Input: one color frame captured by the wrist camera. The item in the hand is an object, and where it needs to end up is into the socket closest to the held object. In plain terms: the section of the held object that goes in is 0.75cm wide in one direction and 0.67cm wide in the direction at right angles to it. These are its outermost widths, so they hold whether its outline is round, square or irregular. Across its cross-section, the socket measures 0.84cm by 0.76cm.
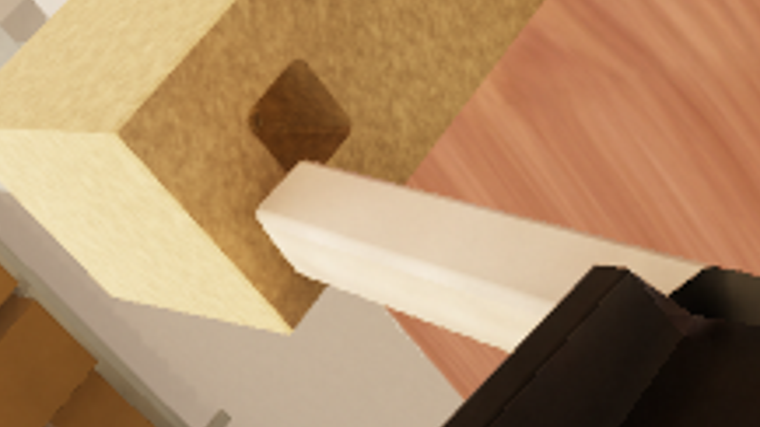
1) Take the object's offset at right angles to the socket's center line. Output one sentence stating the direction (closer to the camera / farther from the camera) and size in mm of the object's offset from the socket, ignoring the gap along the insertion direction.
The object is 1.0 mm closer to the camera.
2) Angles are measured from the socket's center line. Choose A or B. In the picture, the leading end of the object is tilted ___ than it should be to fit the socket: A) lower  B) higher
B
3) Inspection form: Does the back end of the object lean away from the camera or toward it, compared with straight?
The back end leans 2° toward the camera.
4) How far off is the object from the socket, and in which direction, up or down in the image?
7.4 mm down
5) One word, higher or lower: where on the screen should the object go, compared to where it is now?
higher
